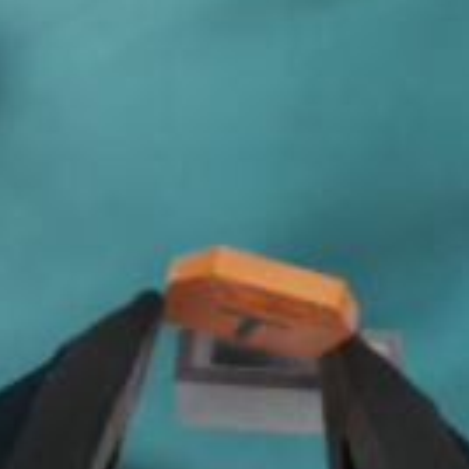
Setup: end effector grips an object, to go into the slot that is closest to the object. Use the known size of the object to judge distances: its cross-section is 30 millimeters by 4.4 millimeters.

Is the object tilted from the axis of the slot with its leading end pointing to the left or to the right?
left

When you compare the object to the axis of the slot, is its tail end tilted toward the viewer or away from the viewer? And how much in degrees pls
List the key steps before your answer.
Leading end at (237, 331)
30 mm back along its center line: (260, 302)
If it were straight, that would be at (245, 276)
The difference has a component of 20.8 px toward the viewer
At about 5.9 px/mm, that's 20.8 / 5.9 = 3.5 mm
Its tail end leans asin(3.5 / 30) = 7° that way, so its leading end points away from the viewer
Answer: toward, 7°

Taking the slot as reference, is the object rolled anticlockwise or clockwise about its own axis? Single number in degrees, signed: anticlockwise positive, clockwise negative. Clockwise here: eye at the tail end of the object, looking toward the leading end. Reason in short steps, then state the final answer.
Across its leading end, its midline runs from (162, 309) to (311, 351)
Matched to the slot, that would run from (160, 324) to (313, 337)
So it's rolled about 11° clockwise
Answer: -11

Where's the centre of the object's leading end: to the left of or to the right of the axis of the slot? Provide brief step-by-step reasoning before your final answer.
Leading end at (237, 331), slot at (290, 355)
Gap along the axis ≈ 4.6 mm
Pushed straight in, it lands at (236, 338)
Its miss has a component of 57.1 px to the left
Scale that way ≈ 5.03 px/mm
Offset = 57.1 / 5.03 = 11.4 mm
Answer: left

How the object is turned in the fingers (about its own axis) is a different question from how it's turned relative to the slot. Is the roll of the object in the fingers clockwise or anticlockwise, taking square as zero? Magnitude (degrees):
clockwise, 7°

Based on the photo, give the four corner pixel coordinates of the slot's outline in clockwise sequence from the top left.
(212, 336), (368, 346), (368, 373), (210, 364)

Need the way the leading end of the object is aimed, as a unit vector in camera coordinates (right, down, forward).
[-0.15, 0.32, 0.93]

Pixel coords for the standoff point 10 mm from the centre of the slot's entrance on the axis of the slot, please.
(296, 341)

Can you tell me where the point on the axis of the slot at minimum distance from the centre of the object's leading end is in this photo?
(293, 349)

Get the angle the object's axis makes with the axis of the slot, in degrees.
9°
